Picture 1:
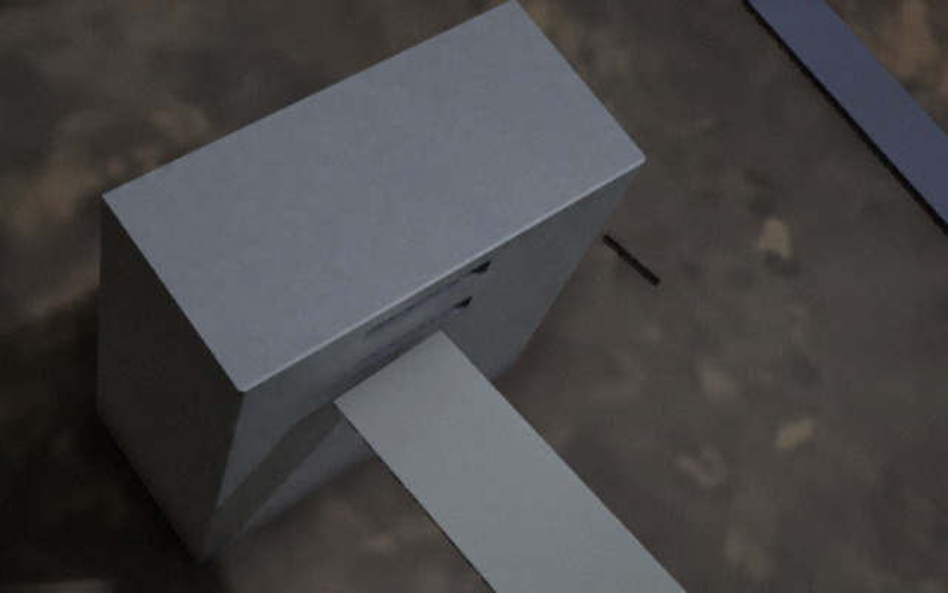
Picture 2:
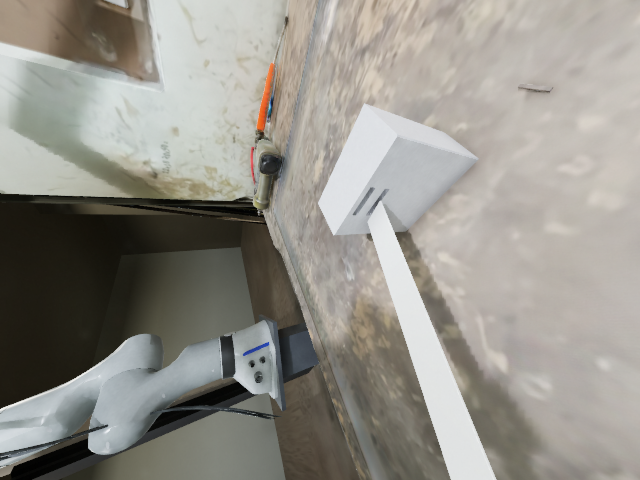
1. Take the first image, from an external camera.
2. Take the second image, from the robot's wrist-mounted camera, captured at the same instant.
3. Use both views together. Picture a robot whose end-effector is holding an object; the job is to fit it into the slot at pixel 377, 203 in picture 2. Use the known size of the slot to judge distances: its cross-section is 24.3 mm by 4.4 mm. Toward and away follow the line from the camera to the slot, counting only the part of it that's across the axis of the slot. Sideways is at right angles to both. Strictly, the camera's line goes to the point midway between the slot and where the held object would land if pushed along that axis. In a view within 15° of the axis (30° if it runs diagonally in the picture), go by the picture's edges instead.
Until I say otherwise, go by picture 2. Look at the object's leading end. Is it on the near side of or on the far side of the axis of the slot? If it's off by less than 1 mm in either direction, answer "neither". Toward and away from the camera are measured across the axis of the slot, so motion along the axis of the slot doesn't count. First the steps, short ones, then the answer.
Picture 2: leading end at [373, 211], slot at [377, 203]
Picture 1: leading end at [387, 366], slot at [411, 335]
Let g be the gap along the axis, d the offset away from picture 2's camera, and s the offset to the right in picture 2
s ≈ -5.0 mm
In picture 2 it looks 3.9 mm out along the axis: 0.84 g + 0.54 d + 0.01 s = 3.9
In picture 1 it looks -5.9 mm across the axis (right is positive): -0.85 d + 0.52 s = -5.9
Solving: g = 2.2 mm, d = 3.9 mm
Final answer: Far side
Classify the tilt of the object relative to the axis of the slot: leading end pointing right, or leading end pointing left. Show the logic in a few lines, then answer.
Leading end at [373, 211]
50 mm back along its center line: [397, 275]
If it were straight, that would be at [415, 273]
The difference has a component of 15.3 px left
At about 1.85 px/mm, that's 15.3 / 1.85 = 8.3 mm
Its tail end leans asin(8.3 / 50) = 10° that way, so its leading end points right
Final answer: Right
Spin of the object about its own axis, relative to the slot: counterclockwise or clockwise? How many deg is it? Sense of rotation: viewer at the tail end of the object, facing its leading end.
8° counterclockwise
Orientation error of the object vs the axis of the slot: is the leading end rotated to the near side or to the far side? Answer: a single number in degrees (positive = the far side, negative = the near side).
12
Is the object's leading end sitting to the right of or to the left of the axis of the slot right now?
Left
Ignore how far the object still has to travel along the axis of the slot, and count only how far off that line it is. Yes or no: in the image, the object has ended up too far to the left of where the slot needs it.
Yes
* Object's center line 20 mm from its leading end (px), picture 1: [465, 453]
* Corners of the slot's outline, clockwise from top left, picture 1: [351, 366], [473, 294], [467, 306], [346, 378]
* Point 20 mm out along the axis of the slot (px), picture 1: [486, 435]
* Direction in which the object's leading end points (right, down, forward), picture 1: [-0.62, -0.63, 0.47]
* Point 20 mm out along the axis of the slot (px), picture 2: [392, 224]
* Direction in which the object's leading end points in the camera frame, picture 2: [-0.09, -0.78, 0.62]
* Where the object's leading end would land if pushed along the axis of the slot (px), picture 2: [372, 209]
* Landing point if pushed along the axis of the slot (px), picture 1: [378, 355]
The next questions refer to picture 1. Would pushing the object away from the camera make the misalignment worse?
No
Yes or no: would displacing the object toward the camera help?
No
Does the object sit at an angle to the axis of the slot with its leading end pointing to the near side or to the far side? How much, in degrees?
15° to the far side
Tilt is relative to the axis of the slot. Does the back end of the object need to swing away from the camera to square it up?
Yes
